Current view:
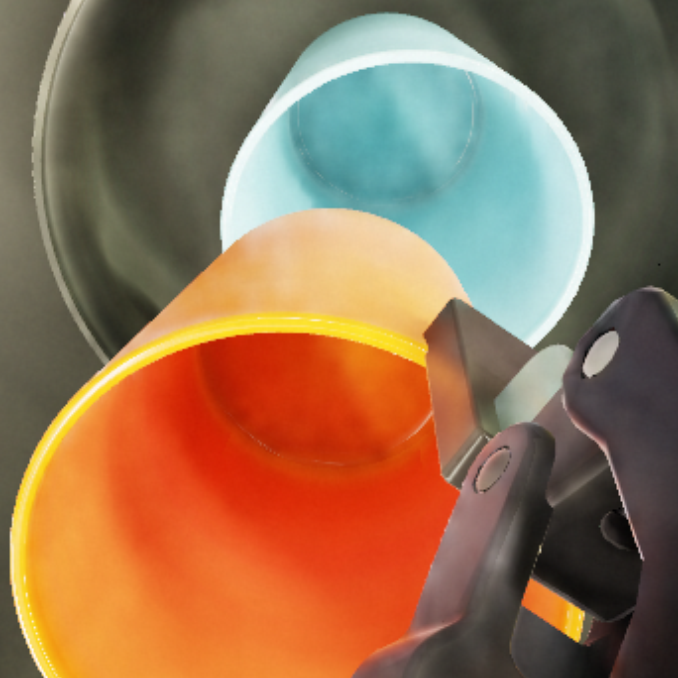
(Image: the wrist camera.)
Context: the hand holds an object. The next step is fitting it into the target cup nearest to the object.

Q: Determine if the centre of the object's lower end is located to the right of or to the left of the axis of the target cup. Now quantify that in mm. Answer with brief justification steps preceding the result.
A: Leading end at [331, 341], target cup at [406, 230]
Gap along the axis ≈ 30.4 mm
Pushed straight in, it lands at [328, 276]
Its miss has a component of 82.1 px to the left
Scale that way ≈ 4.74 px/mm
Offset = 82.1 / 4.74 = 17.3 mm
=> Left, 17.3 mm
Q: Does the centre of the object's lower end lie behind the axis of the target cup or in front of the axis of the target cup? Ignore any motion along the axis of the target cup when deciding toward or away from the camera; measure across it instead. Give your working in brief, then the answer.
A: Leading end at [331, 341], target cup at [406, 230]
Gap along the axis ≈ 30.4 mm
Pushed straight in, it lands at [328, 276]
Its miss has a component of 37.2 px away from the viewer
Scale that way ≈ 4.35 px/mm
Offset = 37.2 / 4.35 = 8.6 mm
=> Behind
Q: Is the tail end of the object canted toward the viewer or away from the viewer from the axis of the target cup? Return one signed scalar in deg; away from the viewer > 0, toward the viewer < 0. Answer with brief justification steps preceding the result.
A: Leading end at [331, 341]
50 mm back along its center line: [310, 466]
If it were straight, that would be at [337, 485]
The difference has a component of 20.6 px toward the viewer
At about 5.51 px/mm, that's 20.6 / 5.51 = 3.7 mm
Its tail end leans asin(3.7 / 50) = 4° that way, so its leading end points away from the viewer
=> -4
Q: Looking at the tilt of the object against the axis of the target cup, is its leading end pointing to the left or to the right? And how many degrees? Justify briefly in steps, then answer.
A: Leading end at [331, 341]
50 mm back along its center line: [310, 466]
If it were straight, that would be at [337, 485]
The difference has a component of 24.5 px to the left
At about 6.33 px/mm, that's 24.5 / 6.33 = 3.9 mm
Its tail end leans asin(3.9 / 50) = 4° that way, so its leading end points to the right
=> Right, 4 degrees
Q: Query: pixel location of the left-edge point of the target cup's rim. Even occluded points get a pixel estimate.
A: [232, 249]
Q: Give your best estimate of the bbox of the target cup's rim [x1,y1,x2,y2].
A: [231, 61, 581, 386]
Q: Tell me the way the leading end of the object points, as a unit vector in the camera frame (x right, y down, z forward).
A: [0.11, -0.27, 0.96]
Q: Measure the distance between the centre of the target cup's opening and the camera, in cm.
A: 29.2 cm
